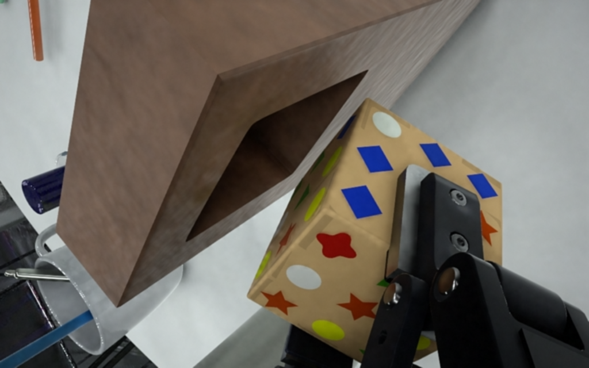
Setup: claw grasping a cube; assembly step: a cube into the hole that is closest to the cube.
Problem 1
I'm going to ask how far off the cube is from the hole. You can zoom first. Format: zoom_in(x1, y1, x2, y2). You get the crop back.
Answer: zoom_in(130, 0, 490, 360)
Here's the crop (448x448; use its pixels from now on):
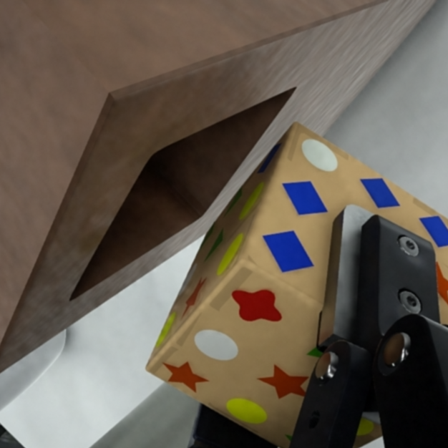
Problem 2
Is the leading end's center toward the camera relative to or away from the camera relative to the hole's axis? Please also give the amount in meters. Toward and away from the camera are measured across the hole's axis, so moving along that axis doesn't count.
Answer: Toward, 0.0005 m
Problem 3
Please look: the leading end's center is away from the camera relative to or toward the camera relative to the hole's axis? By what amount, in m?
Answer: Toward, 0.0005 m
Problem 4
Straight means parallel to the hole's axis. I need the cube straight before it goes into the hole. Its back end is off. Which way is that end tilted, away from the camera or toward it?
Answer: Away from the camera.
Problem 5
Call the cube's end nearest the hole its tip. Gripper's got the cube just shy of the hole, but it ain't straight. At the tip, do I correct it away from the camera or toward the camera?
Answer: Away
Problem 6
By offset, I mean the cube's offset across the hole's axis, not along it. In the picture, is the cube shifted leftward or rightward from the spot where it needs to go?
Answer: It's shifted leftward.
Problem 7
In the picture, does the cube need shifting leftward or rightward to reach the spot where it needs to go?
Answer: It needs shifting rightward.
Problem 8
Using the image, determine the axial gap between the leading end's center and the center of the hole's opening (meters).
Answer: 0.0153 m
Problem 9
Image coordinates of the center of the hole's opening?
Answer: (182, 194)
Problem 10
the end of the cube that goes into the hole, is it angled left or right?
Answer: left
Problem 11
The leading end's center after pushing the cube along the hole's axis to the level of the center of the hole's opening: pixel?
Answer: (175, 200)
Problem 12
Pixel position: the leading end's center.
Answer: (216, 243)
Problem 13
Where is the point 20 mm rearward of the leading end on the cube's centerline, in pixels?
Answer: (281, 283)
